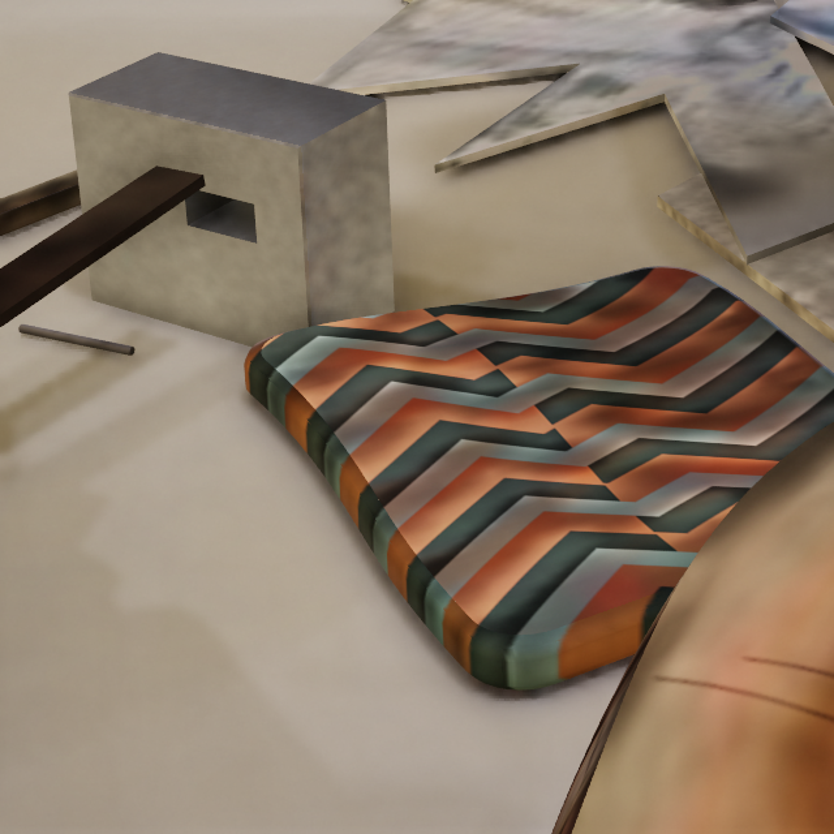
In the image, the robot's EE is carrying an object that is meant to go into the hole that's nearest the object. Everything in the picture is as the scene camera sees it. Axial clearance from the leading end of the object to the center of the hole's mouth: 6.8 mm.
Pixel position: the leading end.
(181, 174)
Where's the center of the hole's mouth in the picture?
(220, 214)
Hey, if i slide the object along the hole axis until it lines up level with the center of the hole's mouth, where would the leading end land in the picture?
(206, 162)
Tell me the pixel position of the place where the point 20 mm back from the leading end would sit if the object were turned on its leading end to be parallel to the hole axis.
(106, 214)
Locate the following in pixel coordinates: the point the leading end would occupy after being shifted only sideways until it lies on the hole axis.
(196, 228)
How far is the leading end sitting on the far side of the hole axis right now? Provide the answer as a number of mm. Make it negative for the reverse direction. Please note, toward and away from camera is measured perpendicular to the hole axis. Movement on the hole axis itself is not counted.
-3.3
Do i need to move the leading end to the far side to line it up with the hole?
Yes
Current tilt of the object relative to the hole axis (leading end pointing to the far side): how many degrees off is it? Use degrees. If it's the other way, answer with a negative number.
-4
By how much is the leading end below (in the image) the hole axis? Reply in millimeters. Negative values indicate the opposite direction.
-9.4
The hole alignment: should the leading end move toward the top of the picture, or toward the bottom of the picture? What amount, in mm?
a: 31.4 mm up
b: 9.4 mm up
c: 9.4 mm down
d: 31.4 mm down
c
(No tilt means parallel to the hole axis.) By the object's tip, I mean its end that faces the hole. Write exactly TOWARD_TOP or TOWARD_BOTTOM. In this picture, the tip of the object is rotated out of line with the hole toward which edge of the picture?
TOWARD_TOP
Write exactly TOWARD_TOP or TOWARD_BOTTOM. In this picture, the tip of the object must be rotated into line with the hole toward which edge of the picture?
TOWARD_BOTTOM
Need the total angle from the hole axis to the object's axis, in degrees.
7 degrees
